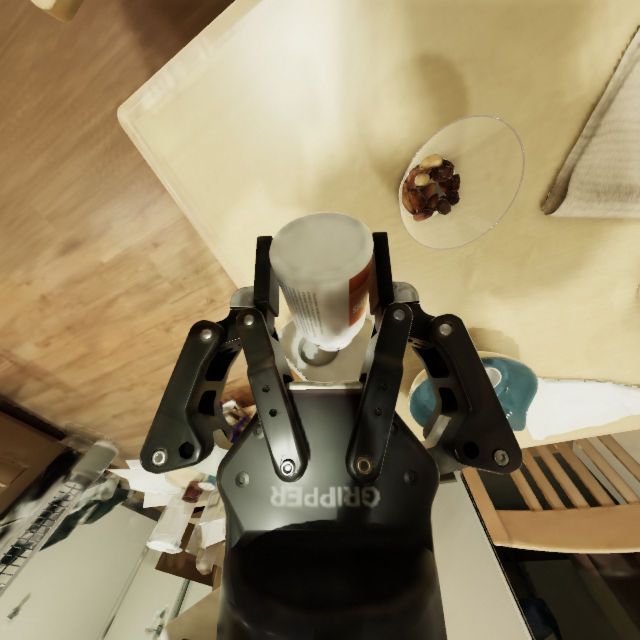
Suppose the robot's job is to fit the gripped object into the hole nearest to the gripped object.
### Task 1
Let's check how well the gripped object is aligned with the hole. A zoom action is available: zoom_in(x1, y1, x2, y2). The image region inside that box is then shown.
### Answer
zoom_in(240, 240, 470, 470)
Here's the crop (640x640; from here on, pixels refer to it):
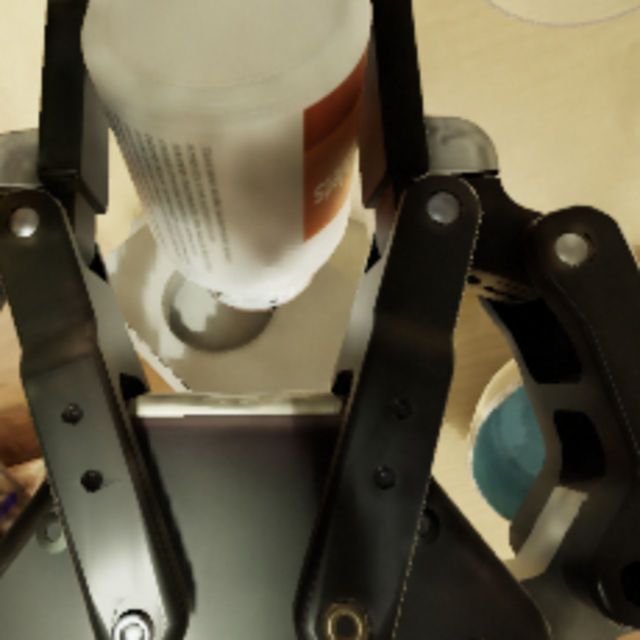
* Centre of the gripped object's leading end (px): (255, 255)
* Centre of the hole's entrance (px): (218, 297)
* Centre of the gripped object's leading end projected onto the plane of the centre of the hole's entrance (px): (263, 315)

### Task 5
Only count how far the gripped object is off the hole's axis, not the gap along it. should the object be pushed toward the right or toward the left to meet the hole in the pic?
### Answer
toward the left

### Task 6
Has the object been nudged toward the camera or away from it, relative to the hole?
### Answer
Toward it

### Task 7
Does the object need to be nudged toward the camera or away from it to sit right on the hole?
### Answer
Away from it
